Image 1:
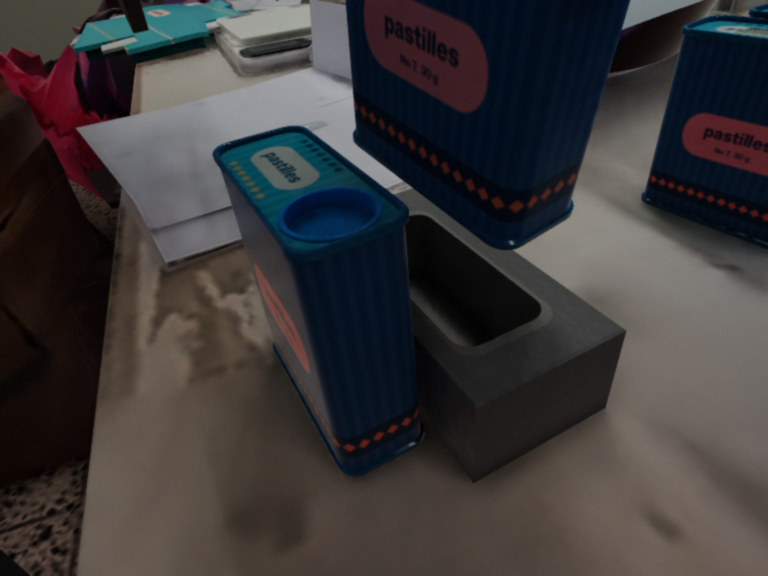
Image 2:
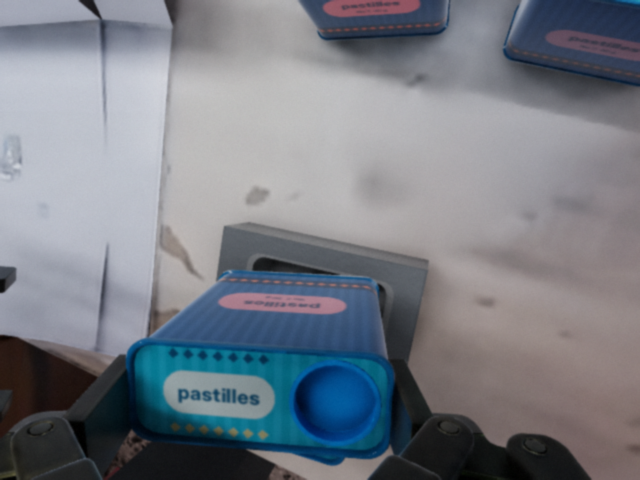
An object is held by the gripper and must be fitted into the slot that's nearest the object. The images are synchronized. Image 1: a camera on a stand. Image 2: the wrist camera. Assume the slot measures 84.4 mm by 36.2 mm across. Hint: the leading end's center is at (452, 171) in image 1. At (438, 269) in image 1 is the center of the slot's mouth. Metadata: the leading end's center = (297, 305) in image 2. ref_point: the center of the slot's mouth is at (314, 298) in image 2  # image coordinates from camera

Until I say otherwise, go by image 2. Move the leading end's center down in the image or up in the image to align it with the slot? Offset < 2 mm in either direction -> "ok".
down
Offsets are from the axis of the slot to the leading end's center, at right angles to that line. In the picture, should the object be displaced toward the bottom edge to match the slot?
Yes
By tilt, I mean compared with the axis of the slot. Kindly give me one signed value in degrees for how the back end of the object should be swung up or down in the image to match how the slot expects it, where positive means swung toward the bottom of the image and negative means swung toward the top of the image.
-3°
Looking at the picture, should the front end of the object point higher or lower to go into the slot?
lower
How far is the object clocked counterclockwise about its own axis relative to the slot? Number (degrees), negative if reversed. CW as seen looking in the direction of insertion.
8
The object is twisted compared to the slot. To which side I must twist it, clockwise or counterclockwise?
Clockwise
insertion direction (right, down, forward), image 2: [0.25, -0.10, 0.96]
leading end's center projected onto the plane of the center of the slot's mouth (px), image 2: (317, 288)
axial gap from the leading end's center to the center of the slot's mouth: 39.8 mm
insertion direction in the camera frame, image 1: [0.09, 0.78, 0.61]
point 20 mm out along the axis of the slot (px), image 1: (437, 225)
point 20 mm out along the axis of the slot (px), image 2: (304, 306)
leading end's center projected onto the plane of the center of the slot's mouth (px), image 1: (453, 265)
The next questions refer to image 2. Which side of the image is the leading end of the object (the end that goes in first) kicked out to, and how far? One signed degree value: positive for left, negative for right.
10°
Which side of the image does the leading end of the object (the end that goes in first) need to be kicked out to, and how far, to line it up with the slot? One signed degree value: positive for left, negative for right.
-10°
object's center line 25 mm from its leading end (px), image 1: (458, 103)
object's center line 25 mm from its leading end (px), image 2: (290, 322)
